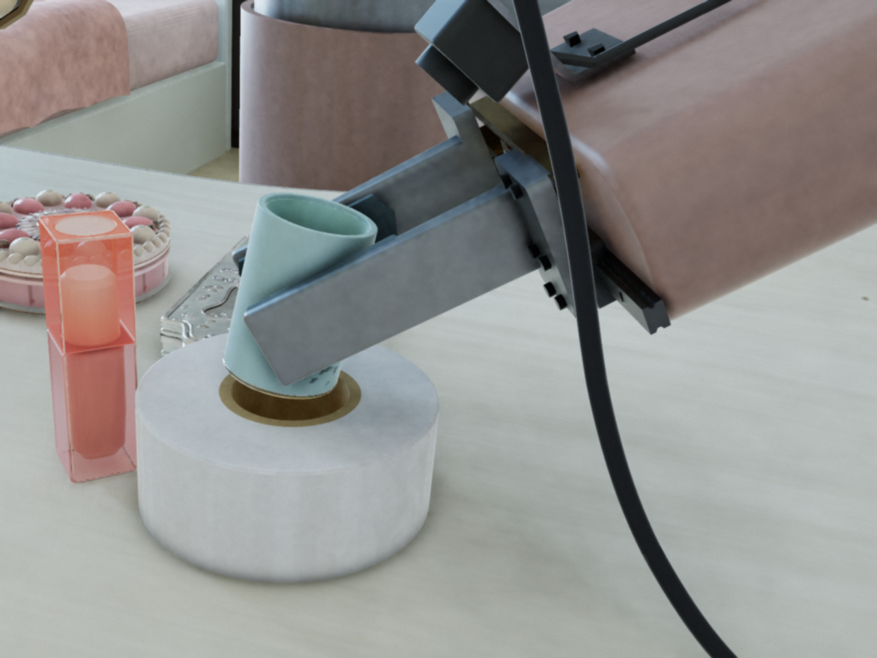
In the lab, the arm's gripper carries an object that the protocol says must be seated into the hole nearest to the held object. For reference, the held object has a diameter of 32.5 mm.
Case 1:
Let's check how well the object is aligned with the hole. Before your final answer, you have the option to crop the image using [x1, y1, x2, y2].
[100, 150, 420, 470]
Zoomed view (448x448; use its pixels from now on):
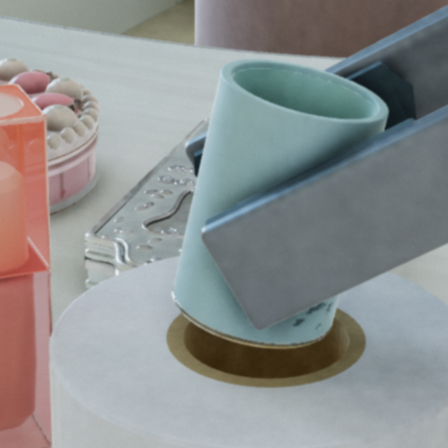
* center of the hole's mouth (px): (267, 336)
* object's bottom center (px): (251, 311)
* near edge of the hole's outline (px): (266, 378)
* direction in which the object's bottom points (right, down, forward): [-0.27, 0.89, 0.36]
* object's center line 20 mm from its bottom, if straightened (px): (254, 220)
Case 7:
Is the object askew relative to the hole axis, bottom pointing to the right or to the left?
left
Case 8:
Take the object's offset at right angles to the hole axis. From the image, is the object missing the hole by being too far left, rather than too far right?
Yes
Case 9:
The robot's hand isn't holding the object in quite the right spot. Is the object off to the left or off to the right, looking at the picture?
It's off to the left.
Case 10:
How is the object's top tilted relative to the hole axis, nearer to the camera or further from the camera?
further
